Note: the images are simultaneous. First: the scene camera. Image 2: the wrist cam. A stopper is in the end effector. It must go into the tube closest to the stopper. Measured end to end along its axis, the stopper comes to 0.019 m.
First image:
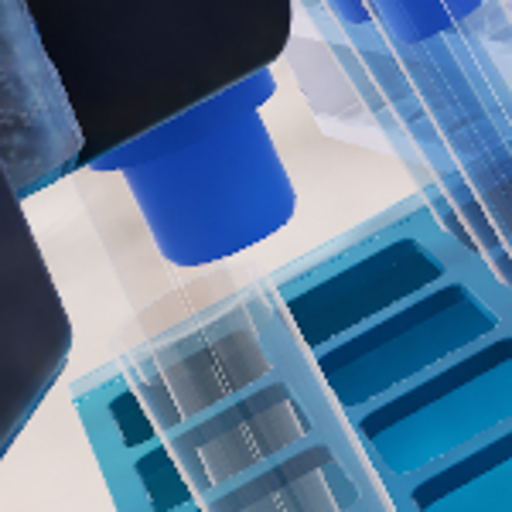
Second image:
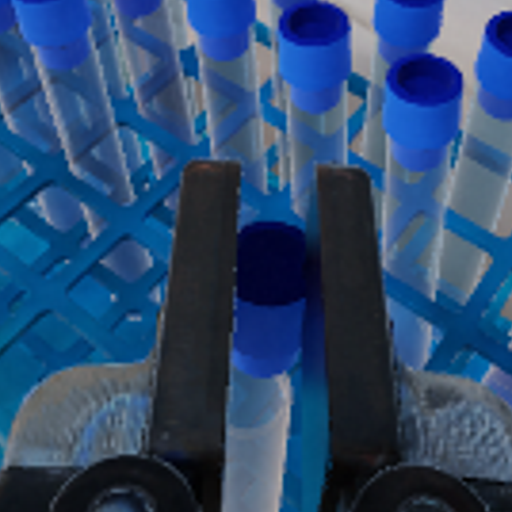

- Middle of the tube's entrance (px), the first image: (186, 307)
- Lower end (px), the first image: (234, 236)
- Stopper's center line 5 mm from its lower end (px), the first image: (203, 170)
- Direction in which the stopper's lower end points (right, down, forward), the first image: [0.36, 0.86, 0.35]
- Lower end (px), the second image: (263, 348)
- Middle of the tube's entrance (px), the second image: (247, 391)
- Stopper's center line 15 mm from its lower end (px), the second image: (268, 280)
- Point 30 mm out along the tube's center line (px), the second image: (253, 264)
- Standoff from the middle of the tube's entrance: 2.3 mm
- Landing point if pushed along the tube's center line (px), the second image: (262, 356)
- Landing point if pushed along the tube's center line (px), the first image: (250, 265)

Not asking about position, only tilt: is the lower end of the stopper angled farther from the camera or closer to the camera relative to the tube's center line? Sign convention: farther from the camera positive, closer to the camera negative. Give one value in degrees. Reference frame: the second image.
-4

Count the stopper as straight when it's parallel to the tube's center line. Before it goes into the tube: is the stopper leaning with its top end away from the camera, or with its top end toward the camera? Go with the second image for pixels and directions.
away

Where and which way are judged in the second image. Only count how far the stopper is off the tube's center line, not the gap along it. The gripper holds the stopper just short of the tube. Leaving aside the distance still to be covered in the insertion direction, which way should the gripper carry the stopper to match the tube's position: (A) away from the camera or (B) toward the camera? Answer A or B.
B

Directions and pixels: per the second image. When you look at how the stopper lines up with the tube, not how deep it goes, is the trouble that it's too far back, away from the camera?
Yes

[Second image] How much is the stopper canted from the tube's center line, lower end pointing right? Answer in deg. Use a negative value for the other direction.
-1
